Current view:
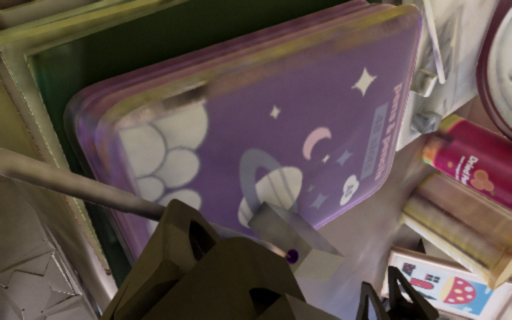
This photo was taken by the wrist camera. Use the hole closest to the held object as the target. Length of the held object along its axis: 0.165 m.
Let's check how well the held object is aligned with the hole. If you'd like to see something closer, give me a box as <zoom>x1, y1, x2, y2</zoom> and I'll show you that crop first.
<zoom>240, 210, 340, 310</zoom>
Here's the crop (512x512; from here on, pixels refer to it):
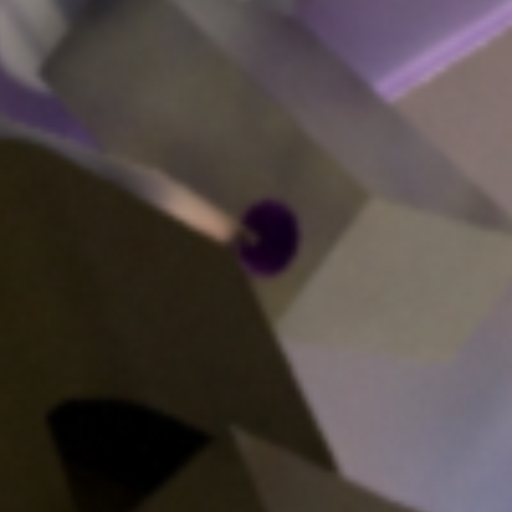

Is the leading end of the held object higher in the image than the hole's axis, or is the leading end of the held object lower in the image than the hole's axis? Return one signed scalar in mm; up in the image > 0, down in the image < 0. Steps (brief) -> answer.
Leading end at (255, 238), hole at (267, 237)
Gap along the axis ≈ 2.9 mm
Pushed straight in, it lands at (268, 241)
Its miss has a component of 3.3 px down in the image
Scale that way ≈ 8.55 px/mm
Offset = 3.3 / 8.55 = 0.4 mm
So: -0.4

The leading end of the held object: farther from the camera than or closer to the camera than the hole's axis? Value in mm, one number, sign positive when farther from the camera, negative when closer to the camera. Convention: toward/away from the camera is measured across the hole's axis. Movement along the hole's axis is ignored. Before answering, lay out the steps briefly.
Leading end at (255, 238), hole at (267, 237)
Gap along the axis ≈ 2.9 mm
Pushed straight in, it lands at (268, 241)
Its miss has a component of 1.5 px closer to the camera
Scale that way ≈ 7.06 px/mm
Offset = 1.5 / 7.06 = 0.2 mm
So: -0.2

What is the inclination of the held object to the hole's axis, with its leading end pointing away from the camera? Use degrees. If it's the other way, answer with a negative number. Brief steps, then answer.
If it were straight, the held object would be seen about 33° from end-on
It's seen about 34° from end-on
Its tail end leans 34 - 33 = 1° farther from the camera, so its leading end points closer to the camera
So: -1
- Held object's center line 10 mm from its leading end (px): (208, 222)
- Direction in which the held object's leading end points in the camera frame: [0.61, 0.36, 0.71]
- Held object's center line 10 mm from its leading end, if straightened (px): (208, 227)
